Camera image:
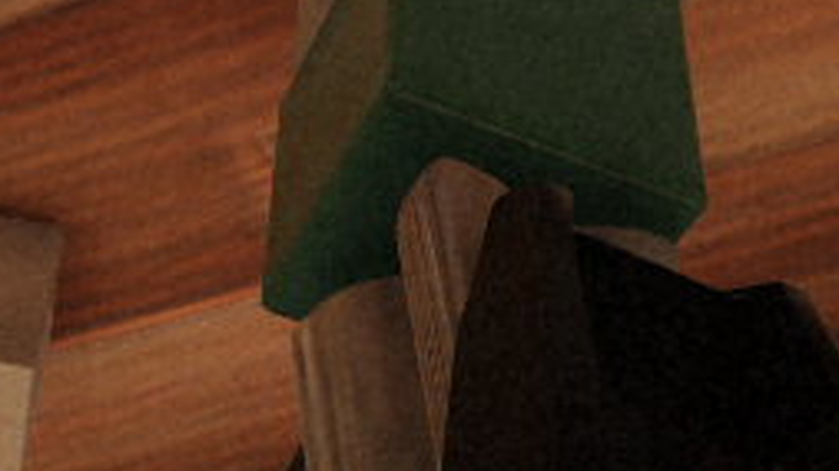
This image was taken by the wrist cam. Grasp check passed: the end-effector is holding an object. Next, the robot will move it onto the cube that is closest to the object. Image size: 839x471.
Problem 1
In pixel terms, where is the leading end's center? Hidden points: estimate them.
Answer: (478, 289)

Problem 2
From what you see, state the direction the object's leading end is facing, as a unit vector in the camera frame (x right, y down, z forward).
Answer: [-0.12, -0.79, 0.61]

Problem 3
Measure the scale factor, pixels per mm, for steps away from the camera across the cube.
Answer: 8.4

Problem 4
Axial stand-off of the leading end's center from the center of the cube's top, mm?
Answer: 4 mm

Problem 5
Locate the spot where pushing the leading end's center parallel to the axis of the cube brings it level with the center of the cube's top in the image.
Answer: (478, 258)

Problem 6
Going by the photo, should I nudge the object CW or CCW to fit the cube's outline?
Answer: Nudge it 7° CCW.

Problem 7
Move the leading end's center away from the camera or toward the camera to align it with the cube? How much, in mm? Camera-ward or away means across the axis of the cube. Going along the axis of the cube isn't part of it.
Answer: 0 mm

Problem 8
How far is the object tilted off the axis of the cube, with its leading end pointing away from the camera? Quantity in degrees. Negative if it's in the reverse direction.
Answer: -4

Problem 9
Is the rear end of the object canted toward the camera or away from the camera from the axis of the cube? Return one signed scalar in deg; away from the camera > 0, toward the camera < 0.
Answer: 4

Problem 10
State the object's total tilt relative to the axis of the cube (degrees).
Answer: 10 degrees
